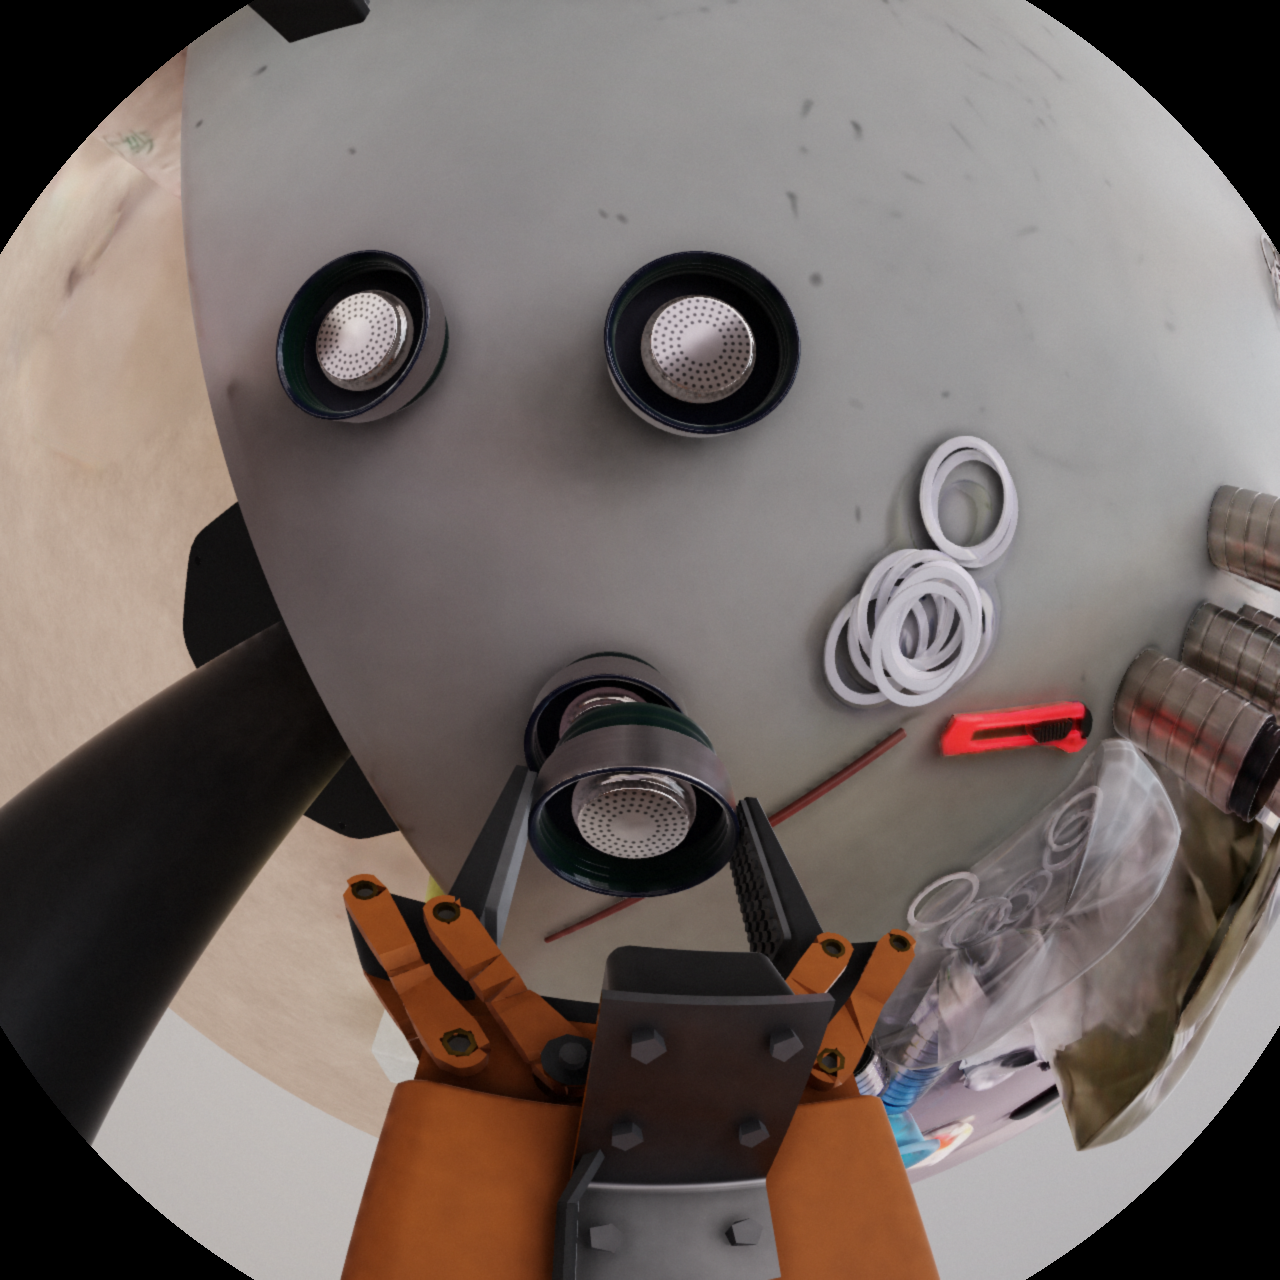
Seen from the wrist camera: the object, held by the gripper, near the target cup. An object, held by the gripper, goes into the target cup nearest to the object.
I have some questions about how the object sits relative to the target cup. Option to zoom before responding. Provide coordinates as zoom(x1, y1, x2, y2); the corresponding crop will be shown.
zoom(410, 500, 840, 930)
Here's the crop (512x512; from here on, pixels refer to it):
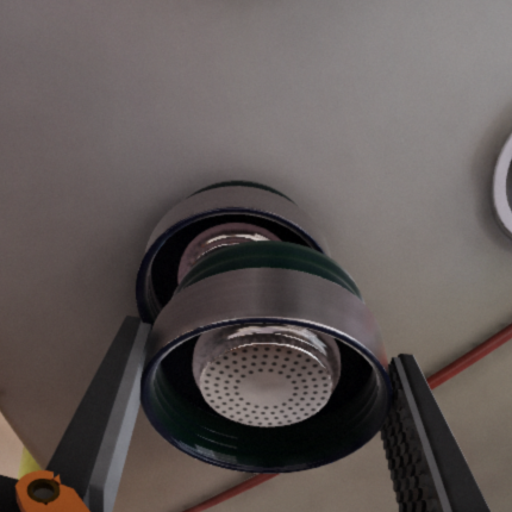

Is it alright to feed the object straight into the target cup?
Not yet. Tilt the object's back end 2° right and 11° towards the camera, pivoting on its leading end. Move the object 10 mm left and 3 mm away from the camera. Then push it straight in.

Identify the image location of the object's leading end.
(268, 315)

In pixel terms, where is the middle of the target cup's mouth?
(236, 301)

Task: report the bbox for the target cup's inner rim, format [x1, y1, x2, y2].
[140, 212, 332, 376]

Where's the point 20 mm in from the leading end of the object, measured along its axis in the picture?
(266, 362)

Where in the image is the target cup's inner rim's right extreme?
(333, 300)

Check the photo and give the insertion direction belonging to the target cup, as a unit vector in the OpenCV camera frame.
[-0.03, -0.32, 0.95]

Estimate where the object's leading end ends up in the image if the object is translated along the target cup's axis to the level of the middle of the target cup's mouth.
(267, 293)
